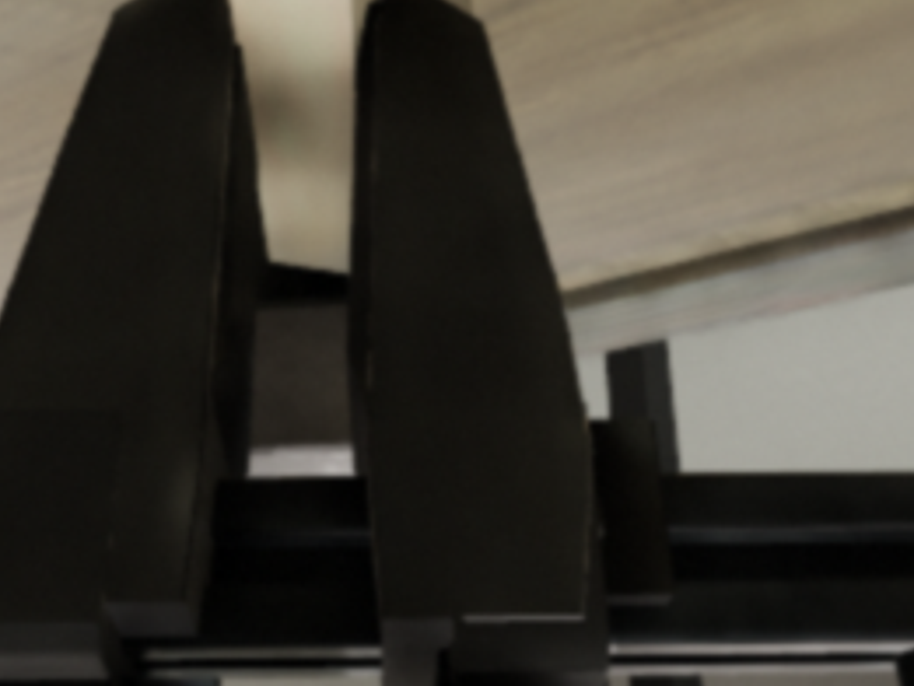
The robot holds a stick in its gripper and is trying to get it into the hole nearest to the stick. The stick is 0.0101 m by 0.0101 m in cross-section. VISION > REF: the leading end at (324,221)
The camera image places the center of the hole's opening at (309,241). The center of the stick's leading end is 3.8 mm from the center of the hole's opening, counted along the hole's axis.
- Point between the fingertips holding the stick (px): (309,28)
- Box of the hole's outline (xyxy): [253, 183, 363, 301]
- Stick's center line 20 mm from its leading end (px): (317,136)
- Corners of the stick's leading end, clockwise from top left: (287,168), (378,182), (363,277), (268,262)
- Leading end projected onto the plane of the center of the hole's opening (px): (333,234)
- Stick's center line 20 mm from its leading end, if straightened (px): (269,144)
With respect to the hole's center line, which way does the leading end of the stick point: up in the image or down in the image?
Down
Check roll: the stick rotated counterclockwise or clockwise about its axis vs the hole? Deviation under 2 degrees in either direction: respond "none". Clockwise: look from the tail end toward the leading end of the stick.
Clockwise
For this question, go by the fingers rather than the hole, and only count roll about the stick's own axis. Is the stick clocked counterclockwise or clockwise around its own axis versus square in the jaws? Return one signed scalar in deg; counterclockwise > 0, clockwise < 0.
-9.1
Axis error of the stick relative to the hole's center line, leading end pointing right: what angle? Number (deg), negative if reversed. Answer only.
-13.4
